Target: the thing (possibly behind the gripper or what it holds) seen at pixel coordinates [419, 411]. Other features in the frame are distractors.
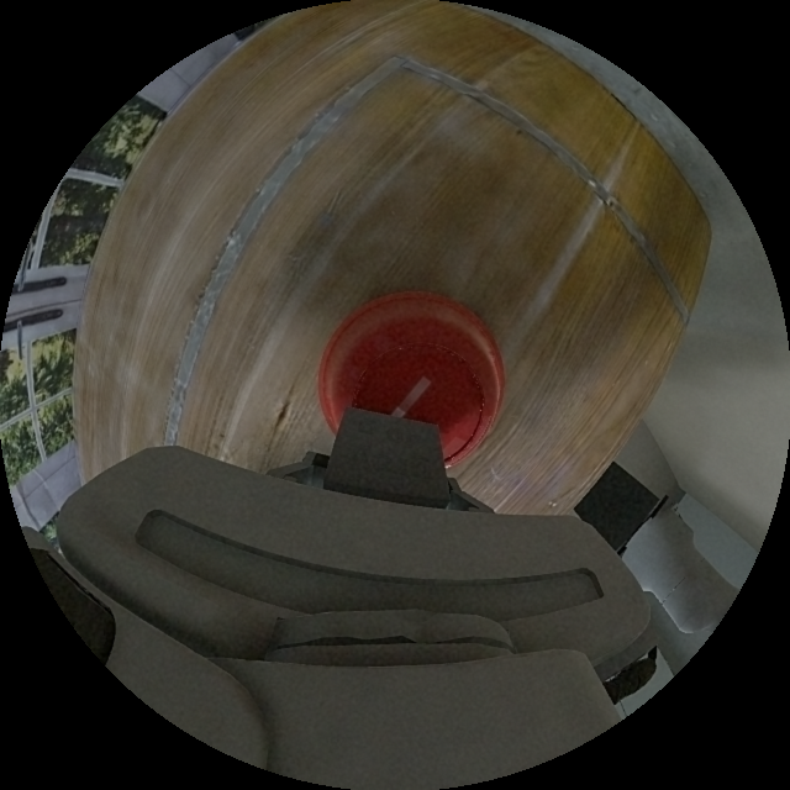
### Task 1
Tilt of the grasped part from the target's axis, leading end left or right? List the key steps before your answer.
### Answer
Leading end at (382, 449)
30 mm back along its center line: (379, 488)
If it were straight, that would be at (381, 477)
The difference has a component of 3.3 px left
At about 1.92 px/mm, that's 3.3 / 1.92 = 1.7 mm
Its rear end leans asin(1.7 / 30) = 3° that way, so its leading end points right
=> right

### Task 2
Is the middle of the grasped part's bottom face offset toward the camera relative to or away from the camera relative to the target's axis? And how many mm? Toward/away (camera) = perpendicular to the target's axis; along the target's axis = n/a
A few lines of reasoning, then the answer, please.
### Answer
Leading end at (382, 449), target at (419, 411)
Gap along the axis ≈ 23.0 mm
Pushed straight on, it lands at (383, 434)
Its miss has a component of 19.3 px away from the camera
Scale that way ≈ 1.37 px/mm
Offset = 19.3 / 1.37 = 14.1 mm
=> away, 14.1 mm

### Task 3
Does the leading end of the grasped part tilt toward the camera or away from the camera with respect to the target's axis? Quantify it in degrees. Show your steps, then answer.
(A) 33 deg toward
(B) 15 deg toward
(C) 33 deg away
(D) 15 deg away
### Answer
If it were straight, the grasped part would be seen about 28° from end-on
It's seen about 43° from end-on
Its rear end leans 43 - 28 = 15° away from the camera, so its leading end points toward the camera
=> B
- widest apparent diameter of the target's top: 103 px
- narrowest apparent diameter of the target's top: 96 px
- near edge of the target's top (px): (416, 359)
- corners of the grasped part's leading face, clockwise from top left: (345, 405), (438, 424), (413, 484), (335, 469)
